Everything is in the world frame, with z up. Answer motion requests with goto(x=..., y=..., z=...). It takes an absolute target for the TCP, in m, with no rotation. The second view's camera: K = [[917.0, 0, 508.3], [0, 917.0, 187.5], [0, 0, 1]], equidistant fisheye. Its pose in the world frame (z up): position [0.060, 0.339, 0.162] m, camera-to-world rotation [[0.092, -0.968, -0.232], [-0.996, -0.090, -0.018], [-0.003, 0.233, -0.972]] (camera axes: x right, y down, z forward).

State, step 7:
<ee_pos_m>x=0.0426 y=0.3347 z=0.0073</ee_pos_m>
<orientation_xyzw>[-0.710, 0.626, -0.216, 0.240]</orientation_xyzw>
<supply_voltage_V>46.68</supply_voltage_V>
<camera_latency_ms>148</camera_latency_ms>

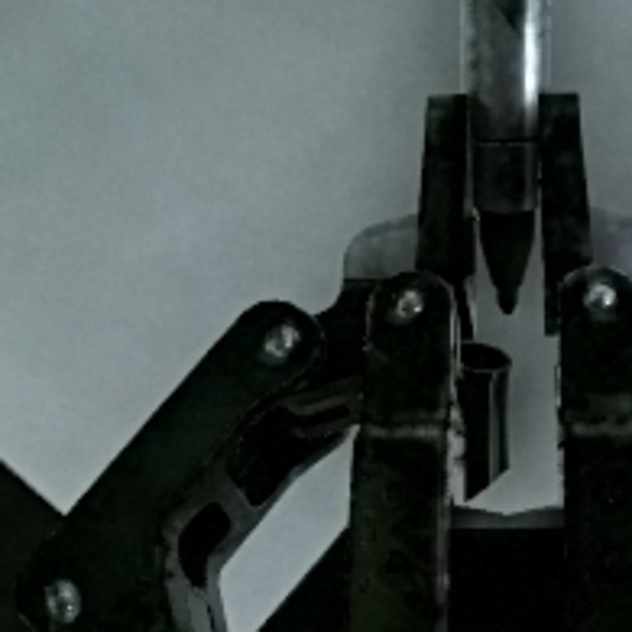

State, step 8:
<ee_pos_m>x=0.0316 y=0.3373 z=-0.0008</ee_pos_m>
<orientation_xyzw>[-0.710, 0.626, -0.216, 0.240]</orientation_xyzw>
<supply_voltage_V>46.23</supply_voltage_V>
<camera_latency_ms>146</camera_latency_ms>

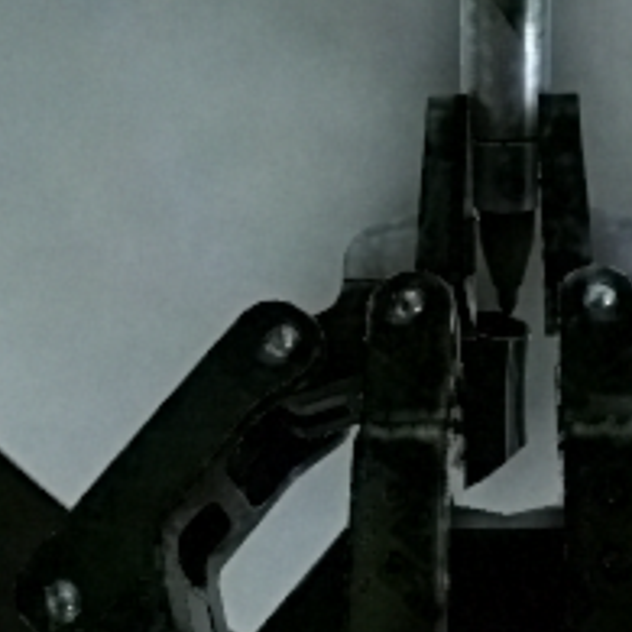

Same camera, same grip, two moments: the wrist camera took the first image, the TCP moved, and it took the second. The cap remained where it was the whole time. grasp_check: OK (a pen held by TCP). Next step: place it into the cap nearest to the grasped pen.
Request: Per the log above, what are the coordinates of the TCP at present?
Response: x=0.0316 y=0.3373 z=-0.0008
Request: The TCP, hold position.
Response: goto(x=0.0316, y=0.3373, z=-0.0008)
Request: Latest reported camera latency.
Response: 146 ms
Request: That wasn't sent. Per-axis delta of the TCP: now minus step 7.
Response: x=-0.0110 y=0.0026 z=-0.0081
